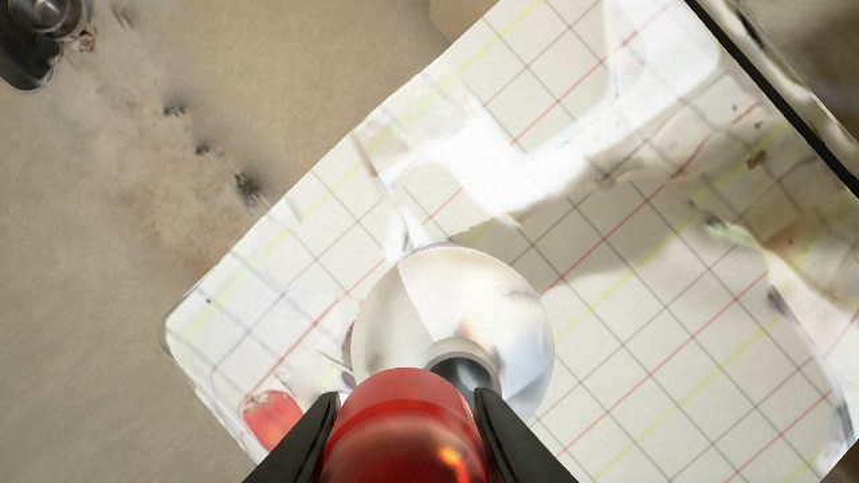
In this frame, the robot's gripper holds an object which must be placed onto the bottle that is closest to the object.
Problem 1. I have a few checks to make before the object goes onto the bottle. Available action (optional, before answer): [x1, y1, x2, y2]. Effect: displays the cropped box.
[250, 153, 580, 483]
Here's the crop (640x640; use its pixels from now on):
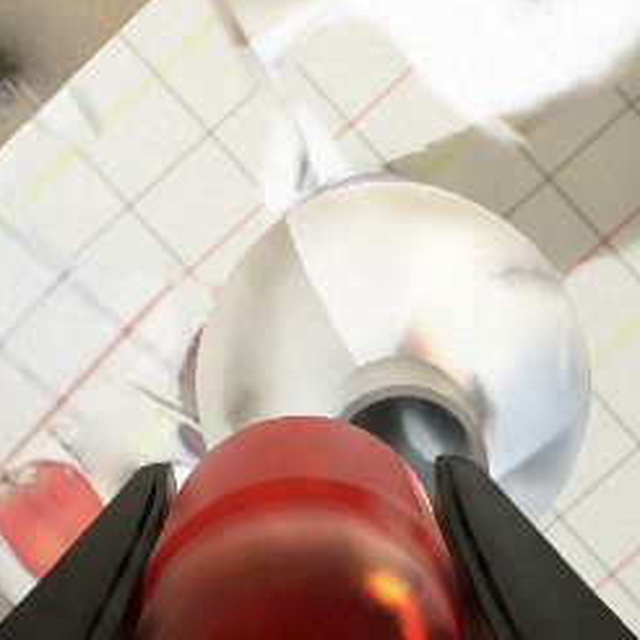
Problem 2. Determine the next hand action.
Swing the object's rear end 4 degrees left and 3 degrees farther from the camera, pivoting on its leading end. Shift the object 12 mm right. Then guide it straight on.
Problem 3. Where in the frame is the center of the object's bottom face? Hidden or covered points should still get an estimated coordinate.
(301, 545)
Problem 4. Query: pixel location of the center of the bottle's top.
(404, 467)
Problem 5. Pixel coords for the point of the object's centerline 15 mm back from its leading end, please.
(300, 613)
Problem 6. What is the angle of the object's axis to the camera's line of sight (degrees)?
22 degrees
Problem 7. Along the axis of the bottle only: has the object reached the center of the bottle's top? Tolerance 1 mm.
no
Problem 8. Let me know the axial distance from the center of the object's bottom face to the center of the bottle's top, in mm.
25 mm
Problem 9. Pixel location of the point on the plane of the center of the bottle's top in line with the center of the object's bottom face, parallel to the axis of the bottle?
(313, 462)
